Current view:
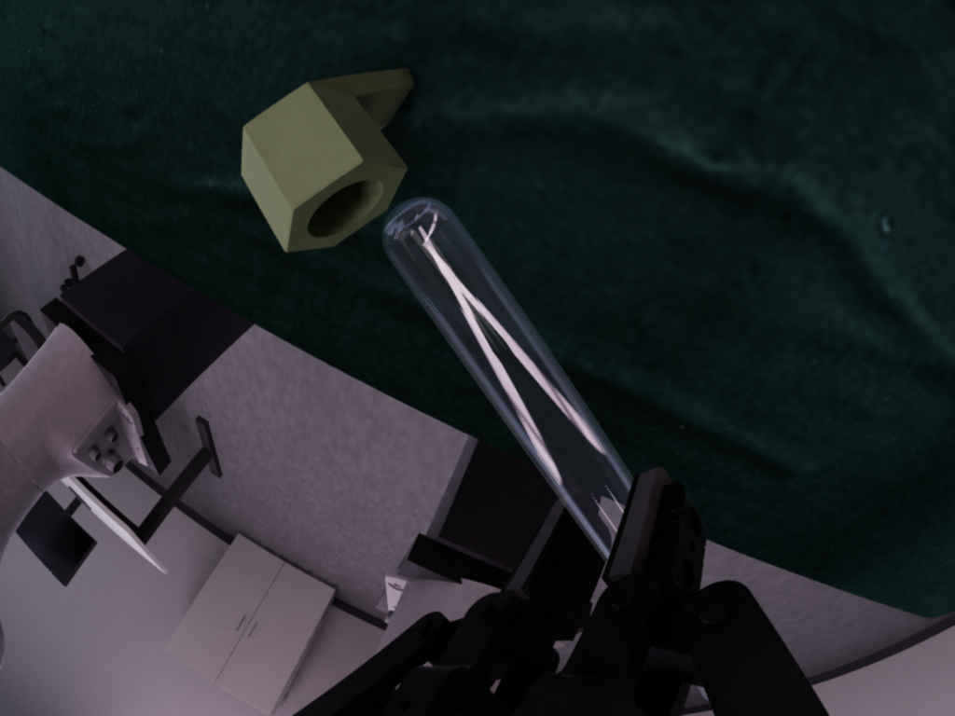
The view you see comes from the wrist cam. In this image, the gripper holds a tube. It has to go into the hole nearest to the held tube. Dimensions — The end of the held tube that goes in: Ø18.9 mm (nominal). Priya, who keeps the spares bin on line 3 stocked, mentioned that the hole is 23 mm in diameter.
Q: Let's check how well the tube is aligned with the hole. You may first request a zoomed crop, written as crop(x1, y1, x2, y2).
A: crop(190, 60, 610, 480)
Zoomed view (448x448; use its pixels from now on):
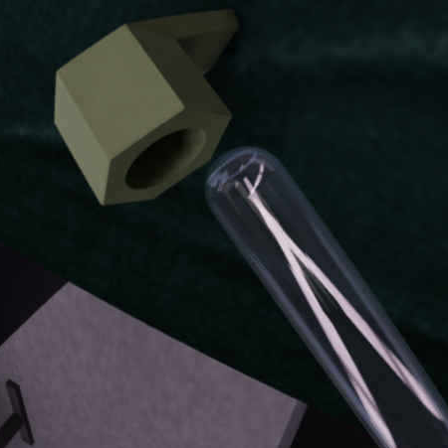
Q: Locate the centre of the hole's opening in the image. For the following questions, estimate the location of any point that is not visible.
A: [166, 159]
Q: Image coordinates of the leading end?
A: [223, 155]
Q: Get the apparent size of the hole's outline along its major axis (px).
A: 94 px
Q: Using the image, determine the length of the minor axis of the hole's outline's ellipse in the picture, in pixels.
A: 39 px
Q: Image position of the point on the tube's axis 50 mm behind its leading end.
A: [351, 335]
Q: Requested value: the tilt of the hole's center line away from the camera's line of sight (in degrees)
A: 65 degrees
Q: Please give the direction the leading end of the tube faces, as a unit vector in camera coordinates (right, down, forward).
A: [-0.57, -0.81, -0.08]
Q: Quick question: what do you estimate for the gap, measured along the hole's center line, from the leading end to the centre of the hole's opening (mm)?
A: 10.8 mm
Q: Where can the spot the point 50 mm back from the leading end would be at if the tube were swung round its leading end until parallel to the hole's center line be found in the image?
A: [351, 338]
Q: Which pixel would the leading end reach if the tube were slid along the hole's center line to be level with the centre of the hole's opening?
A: [199, 121]
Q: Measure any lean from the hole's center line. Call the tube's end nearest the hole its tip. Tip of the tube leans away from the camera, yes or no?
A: No
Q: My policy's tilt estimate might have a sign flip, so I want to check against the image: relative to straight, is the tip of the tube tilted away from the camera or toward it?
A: The tip is tilted toward the camera.
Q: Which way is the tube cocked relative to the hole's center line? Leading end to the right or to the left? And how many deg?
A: left, 1 degree
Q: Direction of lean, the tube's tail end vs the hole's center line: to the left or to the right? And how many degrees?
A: right, 1 degree
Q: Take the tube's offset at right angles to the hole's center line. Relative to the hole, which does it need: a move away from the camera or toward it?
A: away
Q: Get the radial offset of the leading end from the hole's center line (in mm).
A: 13.6 mm
